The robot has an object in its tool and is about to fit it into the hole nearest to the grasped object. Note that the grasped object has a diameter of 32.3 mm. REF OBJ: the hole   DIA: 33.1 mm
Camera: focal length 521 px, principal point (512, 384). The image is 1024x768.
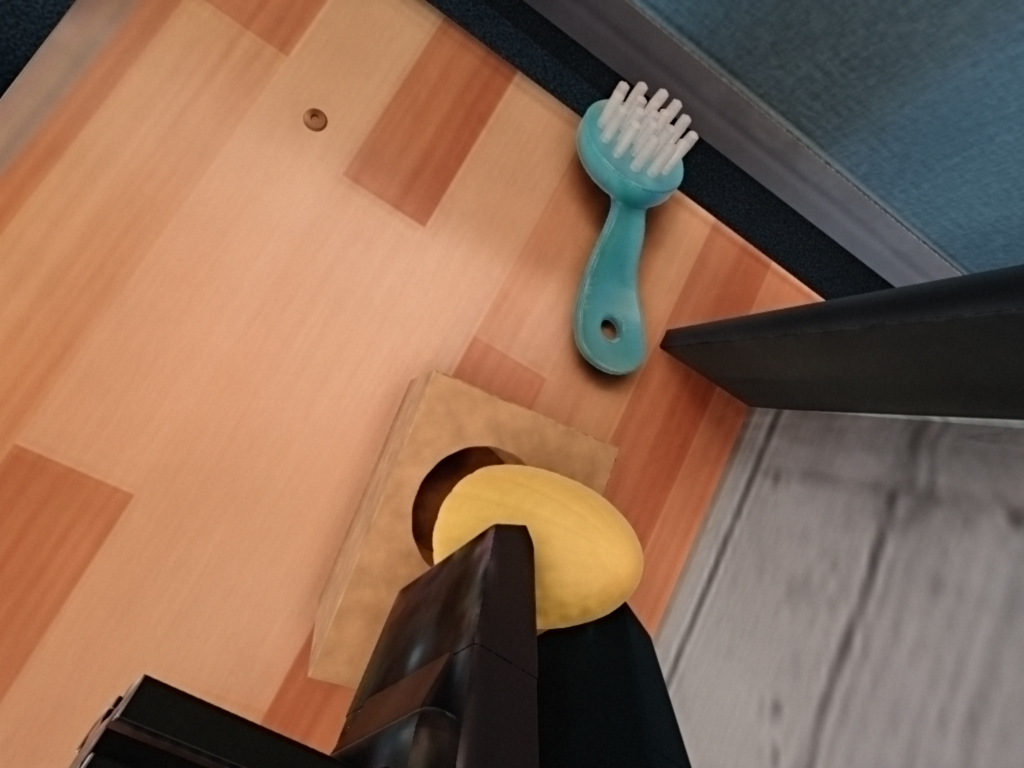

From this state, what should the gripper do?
Tilt the object's tail end 12° left and 7° toward the bottom of the picture, pivoting on its leading end. Shift the object 0.0018 m left and 0.0032 m toward the top of the picture. Then guide it straight in.
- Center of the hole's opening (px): (480, 515)
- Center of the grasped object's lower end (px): (500, 538)
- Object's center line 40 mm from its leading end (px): (620, 562)
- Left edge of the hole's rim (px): (411, 519)
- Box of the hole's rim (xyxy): [411, 446, 544, 585]
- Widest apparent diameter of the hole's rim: 141 px
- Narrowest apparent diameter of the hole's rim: 130 px
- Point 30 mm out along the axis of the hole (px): (520, 546)
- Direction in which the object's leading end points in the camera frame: [-0.49, 0.16, 0.86]
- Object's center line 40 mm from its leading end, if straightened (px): (576, 601)
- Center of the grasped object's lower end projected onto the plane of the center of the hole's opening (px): (488, 527)
